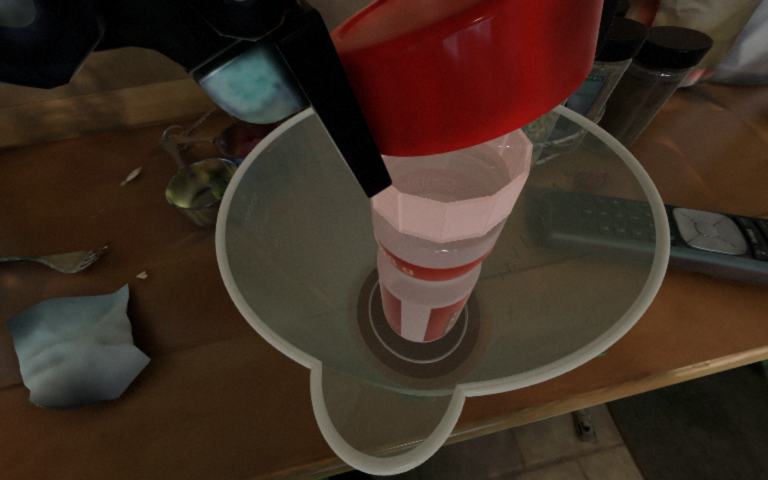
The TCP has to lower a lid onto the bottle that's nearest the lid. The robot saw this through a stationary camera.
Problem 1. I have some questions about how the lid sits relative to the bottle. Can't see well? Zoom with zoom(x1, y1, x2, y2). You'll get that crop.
zoom(310, 0, 680, 370)
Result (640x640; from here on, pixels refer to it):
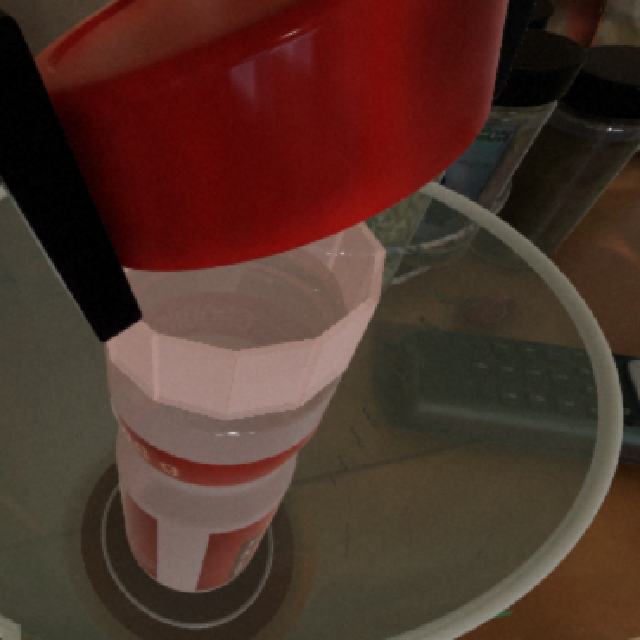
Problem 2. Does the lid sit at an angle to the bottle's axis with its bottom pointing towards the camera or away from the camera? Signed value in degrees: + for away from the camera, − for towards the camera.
-2.9
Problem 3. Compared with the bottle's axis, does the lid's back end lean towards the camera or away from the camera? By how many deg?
Away, 2.9°
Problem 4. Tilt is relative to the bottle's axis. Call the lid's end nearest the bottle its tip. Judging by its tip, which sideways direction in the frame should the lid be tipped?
Left
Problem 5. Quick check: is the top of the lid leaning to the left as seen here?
Yes.
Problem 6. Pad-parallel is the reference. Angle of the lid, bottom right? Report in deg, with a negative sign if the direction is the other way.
-1.6
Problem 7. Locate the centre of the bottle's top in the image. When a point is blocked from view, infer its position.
[233, 248]
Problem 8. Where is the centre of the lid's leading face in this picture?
[250, 152]
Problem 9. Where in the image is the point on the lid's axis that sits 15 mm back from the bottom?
[227, 24]
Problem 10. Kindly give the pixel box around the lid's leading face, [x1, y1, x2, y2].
[75, 54, 489, 275]
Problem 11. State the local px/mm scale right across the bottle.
6.0
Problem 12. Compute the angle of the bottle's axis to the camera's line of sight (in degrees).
54.1°
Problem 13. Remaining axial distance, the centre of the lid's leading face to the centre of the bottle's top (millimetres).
15.8 mm
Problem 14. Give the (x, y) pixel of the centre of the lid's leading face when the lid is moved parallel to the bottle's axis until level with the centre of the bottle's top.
[236, 248]
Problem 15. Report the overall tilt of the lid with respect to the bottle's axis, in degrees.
18.6°
